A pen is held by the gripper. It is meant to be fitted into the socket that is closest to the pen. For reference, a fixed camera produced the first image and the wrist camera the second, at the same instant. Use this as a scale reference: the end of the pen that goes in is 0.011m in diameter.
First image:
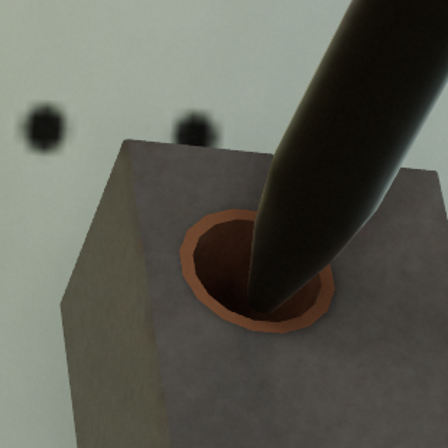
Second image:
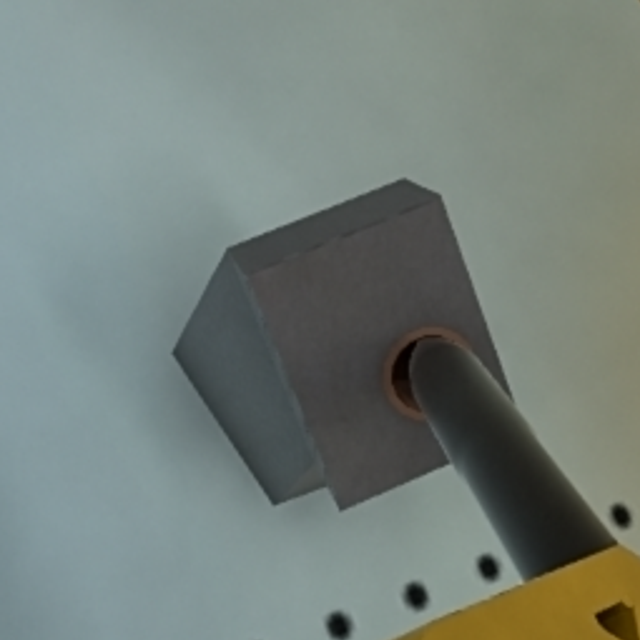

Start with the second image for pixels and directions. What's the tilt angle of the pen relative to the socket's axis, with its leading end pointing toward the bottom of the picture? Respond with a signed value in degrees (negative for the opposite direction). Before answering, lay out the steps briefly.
Leading end at [425, 347]
50 mm back along its center line: [500, 456]
If it were straight, that would be at [518, 436]
The difference has a component of 18.6 px toward the bottom of the picture
At about 7.52 px/mm, that's 18.6 / 7.52 = 2.5 mm
Its back end leans asin(2.5 / 50) = 3° that way, so its leading end points toward the top of the picture
=> -3
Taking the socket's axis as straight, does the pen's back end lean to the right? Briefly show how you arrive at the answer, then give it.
Leading end at [425, 347]
50 mm back along its center line: [500, 456]
If it were straight, that would be at [518, 436]
The difference has a component of 17.7 px to the left
At about 7.56 px/mm, that's 17.7 / 7.56 = 2.3 mm
Its back end leans asin(2.3 / 50) = 3° that way, so its leading end points to the right
=> No
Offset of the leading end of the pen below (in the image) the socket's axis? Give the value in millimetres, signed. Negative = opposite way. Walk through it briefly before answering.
Leading end at [425, 347], socket at [430, 374]
Gap along the axis ≈ 1.2 mm
Pushed straight in, it lands at [423, 345]
Its miss has a component of 29.1 px toward the top of the picture
Scale that way ≈ 5.9 px/mm
Offset = 29.1 / 5.9 = 4.9 mm
=> -4.9
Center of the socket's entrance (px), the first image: [257, 270]
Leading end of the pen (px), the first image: [262, 301]
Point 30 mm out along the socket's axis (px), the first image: [348, 65]
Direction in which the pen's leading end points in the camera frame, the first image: [-0.38, 0.65, 0.66]
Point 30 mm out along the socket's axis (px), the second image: [481, 425]
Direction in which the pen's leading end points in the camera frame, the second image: [-0.21, -0.25, 0.95]
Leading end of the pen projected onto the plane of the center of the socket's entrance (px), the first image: [258, 309]
